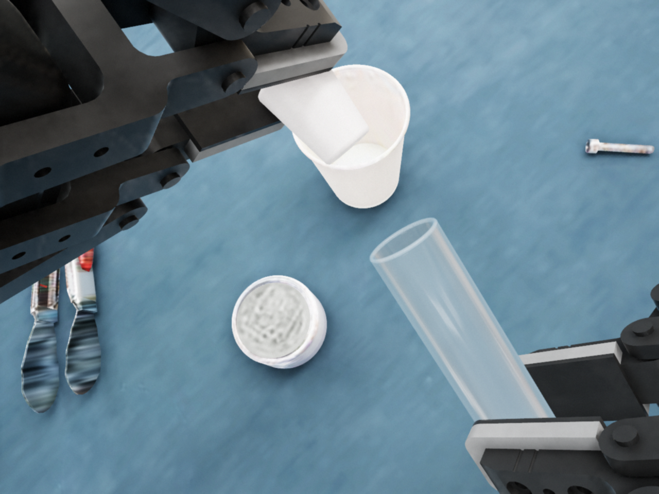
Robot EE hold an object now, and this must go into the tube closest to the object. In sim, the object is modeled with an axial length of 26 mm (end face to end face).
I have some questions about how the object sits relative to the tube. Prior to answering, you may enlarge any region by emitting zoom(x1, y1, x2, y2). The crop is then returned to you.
zoom(190, 0, 490, 300)
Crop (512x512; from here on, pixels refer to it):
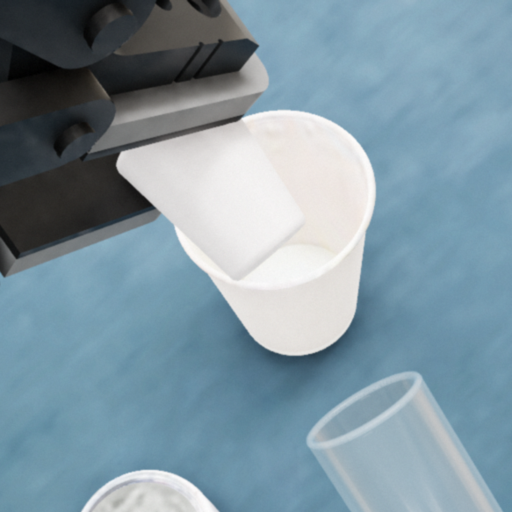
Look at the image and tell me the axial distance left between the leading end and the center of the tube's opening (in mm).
28.0
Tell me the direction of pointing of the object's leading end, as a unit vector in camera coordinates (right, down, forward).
[0.65, 0.76, 0.07]
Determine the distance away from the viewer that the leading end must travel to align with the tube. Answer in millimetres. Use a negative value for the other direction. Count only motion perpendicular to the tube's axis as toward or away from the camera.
-5.6
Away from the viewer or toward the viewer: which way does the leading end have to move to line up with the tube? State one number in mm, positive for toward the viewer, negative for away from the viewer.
+5.6
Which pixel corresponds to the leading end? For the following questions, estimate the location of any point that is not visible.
x=271, y=252
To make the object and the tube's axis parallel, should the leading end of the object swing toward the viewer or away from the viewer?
Away
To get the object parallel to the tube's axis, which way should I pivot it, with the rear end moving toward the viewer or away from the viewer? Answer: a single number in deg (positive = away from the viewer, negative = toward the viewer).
-6
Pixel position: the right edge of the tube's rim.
x=412, y=375
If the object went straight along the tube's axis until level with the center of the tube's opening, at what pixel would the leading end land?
x=361, y=396
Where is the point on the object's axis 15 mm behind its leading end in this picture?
x=210, y=179
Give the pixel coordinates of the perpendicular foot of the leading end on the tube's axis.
x=267, y=257
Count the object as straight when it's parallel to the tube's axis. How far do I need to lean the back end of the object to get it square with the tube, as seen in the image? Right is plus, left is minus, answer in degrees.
8°
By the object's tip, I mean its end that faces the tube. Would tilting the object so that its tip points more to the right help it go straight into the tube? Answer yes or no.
no
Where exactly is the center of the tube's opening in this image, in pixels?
x=361, y=406
